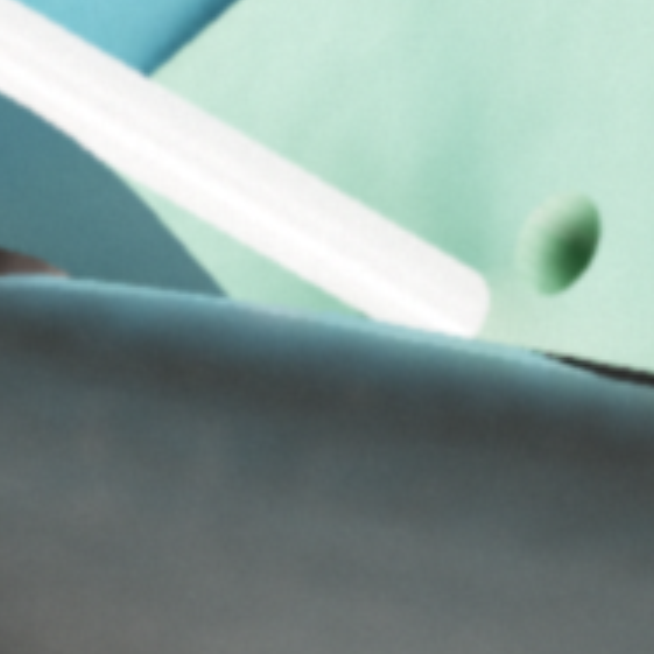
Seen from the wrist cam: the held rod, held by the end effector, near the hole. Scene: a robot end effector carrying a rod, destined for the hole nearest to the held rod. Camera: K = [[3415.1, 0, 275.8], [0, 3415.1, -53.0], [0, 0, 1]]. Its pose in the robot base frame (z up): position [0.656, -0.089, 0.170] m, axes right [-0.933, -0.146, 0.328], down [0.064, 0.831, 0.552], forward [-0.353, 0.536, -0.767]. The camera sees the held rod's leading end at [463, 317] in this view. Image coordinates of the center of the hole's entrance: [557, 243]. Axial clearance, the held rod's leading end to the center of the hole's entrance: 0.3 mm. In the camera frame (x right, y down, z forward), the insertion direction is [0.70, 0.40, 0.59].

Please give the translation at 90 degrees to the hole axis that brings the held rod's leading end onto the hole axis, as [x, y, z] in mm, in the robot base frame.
[-3.3, -5.0, 0.9]
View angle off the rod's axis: 55.6°

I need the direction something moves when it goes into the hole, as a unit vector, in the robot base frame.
[-0.84, 0.55, 0.00]
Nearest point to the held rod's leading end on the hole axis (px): [553, 240]
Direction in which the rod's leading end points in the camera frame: [0.74, 0.47, 0.48]

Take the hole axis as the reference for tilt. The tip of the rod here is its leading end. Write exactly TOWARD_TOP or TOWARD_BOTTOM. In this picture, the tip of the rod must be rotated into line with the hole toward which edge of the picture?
TOWARD_TOP

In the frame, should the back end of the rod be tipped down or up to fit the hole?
down

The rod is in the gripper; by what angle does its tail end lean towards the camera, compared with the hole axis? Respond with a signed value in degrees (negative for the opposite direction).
-7.5

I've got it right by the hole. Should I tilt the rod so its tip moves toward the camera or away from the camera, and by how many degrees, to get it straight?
Tip away from the camera, 7.5°

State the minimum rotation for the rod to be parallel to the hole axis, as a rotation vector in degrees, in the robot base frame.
[-4, -7, 0]
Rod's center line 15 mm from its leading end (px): [230, 181]

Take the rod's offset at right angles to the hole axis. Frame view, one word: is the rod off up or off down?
down

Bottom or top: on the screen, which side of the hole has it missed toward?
bottom

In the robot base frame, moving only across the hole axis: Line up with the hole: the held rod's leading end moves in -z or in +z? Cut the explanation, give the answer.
+z

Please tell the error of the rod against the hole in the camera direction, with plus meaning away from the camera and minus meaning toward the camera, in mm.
+3.1 mm

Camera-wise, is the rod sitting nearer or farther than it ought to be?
farther
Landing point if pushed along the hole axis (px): [467, 319]
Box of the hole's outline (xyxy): [514, 190, 600, 295]
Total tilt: 7.9°
